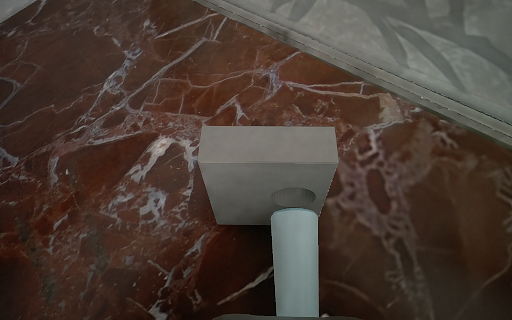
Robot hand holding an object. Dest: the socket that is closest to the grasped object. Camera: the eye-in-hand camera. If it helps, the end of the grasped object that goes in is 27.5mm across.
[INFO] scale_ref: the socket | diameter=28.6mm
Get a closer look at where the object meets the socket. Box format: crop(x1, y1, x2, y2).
crop(200, 100, 410, 310)
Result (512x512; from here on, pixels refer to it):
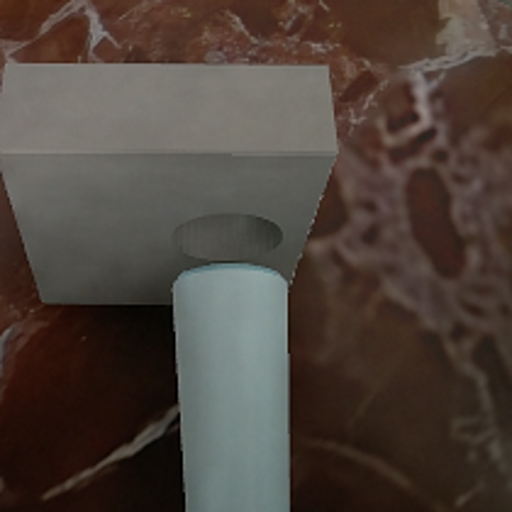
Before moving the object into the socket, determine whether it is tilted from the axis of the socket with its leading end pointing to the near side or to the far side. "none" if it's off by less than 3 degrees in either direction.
Near side
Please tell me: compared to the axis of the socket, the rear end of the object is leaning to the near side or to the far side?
Far side
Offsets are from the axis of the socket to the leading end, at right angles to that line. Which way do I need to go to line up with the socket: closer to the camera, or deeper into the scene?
Deeper into the scene.
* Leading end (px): [229, 274]
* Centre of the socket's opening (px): [226, 238]
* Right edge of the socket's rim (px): [283, 236]
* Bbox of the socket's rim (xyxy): [171, 213, 283, 260]
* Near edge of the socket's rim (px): [225, 213]
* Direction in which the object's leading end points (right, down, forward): [0.01, -0.90, 0.44]
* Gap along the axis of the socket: 13 mm
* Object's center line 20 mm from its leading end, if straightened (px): [232, 355]
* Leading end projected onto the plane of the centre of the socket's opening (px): [227, 228]
